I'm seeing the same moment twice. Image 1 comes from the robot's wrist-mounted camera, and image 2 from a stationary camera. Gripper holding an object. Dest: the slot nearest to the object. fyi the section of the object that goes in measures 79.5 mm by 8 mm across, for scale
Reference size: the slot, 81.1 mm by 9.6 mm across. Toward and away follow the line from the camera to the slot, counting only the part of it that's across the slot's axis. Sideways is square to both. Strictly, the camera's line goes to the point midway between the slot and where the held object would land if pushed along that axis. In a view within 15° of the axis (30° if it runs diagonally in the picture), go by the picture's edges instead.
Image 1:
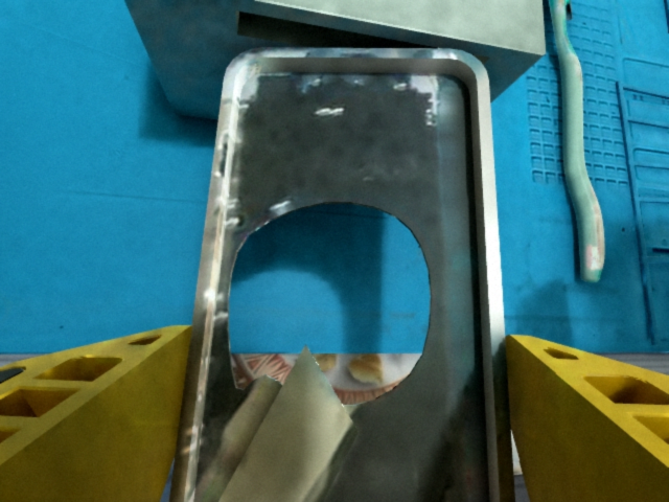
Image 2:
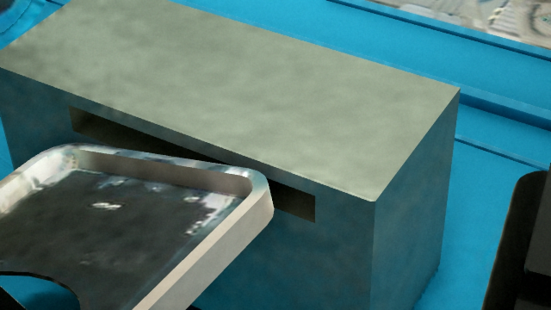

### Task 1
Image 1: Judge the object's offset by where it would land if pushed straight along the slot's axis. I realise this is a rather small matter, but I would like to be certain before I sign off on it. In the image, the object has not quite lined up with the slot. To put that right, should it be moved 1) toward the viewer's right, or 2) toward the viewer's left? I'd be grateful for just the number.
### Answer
1

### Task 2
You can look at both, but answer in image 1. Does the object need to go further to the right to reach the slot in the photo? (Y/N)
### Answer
Y

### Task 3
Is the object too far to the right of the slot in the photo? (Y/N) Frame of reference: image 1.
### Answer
N

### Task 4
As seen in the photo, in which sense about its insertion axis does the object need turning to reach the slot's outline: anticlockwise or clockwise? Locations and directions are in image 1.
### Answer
clockwise

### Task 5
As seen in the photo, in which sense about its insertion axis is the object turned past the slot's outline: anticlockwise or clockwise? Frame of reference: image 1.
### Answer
anticlockwise

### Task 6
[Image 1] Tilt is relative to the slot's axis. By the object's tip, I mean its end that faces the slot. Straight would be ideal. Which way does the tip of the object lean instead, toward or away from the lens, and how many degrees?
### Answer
Away from the lens, 4°

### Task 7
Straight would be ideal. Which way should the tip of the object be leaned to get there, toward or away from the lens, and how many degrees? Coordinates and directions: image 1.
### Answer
Toward the lens, 4°

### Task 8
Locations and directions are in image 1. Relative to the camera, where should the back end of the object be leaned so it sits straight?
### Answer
Away from the camera
